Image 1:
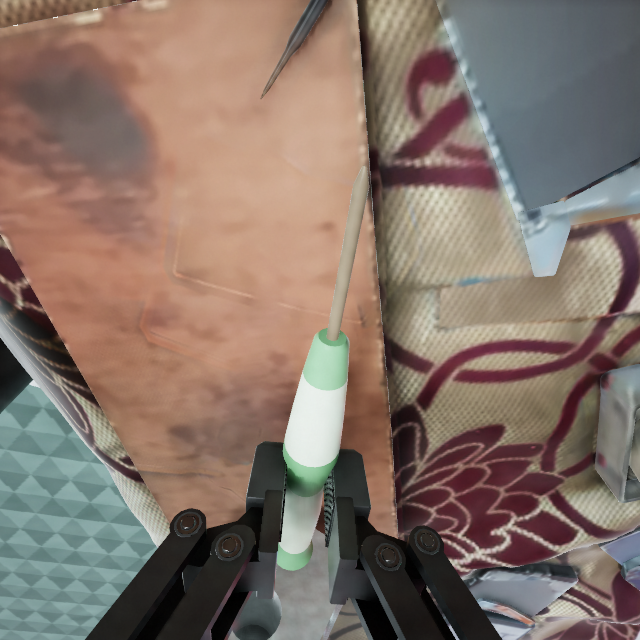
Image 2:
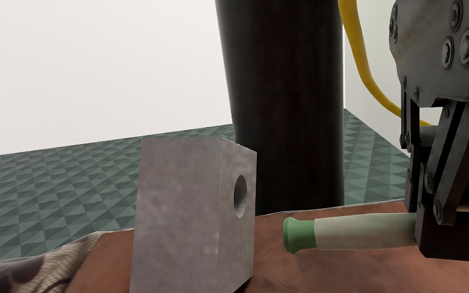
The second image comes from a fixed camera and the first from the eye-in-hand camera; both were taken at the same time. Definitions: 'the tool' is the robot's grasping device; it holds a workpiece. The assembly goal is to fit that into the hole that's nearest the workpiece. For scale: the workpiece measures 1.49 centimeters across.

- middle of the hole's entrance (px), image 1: (255, 612)
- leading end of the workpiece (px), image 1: (291, 549)
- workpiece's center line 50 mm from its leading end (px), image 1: (305, 478)
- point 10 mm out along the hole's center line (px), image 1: (257, 598)
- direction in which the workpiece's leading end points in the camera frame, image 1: [-0.12, 0.77, 0.62]
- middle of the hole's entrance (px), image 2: (240, 196)
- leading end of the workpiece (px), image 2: (287, 235)
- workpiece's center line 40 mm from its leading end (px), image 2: (395, 230)
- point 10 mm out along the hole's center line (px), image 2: (262, 197)
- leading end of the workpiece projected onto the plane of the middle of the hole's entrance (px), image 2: (237, 231)
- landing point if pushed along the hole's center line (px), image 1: (286, 580)

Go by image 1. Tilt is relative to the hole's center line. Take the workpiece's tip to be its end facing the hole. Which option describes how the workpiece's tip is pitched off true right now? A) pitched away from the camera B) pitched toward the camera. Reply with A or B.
A

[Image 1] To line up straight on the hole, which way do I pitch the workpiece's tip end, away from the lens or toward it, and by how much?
Toward the lens, 9°

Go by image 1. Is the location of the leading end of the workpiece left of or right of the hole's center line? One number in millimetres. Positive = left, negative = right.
-9

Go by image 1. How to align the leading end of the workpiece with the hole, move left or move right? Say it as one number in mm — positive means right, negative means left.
-9

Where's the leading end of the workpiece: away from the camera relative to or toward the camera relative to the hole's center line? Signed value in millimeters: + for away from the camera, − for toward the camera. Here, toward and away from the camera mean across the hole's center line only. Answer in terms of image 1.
+12
